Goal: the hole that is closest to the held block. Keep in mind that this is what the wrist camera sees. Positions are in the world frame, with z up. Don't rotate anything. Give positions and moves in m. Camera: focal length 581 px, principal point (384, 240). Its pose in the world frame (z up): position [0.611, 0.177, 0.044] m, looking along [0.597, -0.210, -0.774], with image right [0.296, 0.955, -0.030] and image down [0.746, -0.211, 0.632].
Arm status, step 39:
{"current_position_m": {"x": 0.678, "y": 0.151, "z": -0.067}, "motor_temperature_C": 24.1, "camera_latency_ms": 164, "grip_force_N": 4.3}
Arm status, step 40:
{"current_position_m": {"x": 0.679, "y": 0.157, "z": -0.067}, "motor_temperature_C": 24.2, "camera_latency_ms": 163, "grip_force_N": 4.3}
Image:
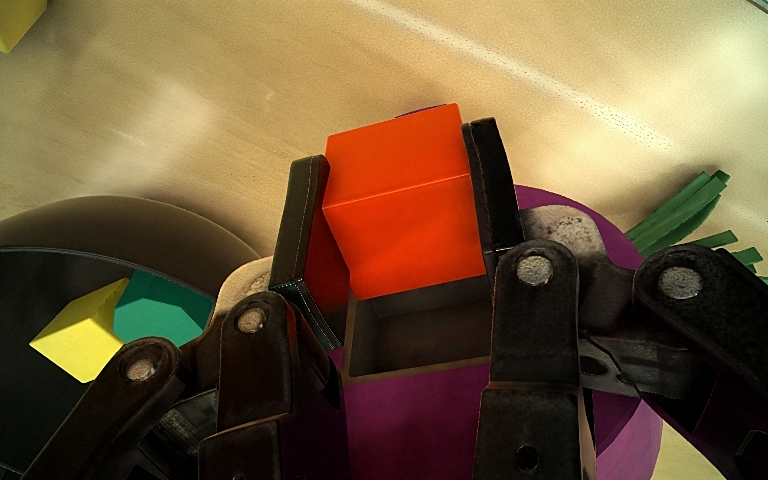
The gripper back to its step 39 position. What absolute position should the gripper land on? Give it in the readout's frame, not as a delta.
{"x": 0.678, "y": 0.151, "z": -0.067}

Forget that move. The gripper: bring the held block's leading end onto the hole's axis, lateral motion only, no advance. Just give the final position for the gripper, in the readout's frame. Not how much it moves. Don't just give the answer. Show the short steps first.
Now at {"x": 0.679, "y": 0.157, "z": -0.067}
Move by {"x": 0.000, "y": -0.003, "z": 0.012}
x: 0.679 + 0.000 = 0.679
y: 0.157 - 0.003 = 0.154
z: -0.067 + 0.012 = -0.055
Final answer: {"x": 0.679, "y": 0.154, "z": -0.055}
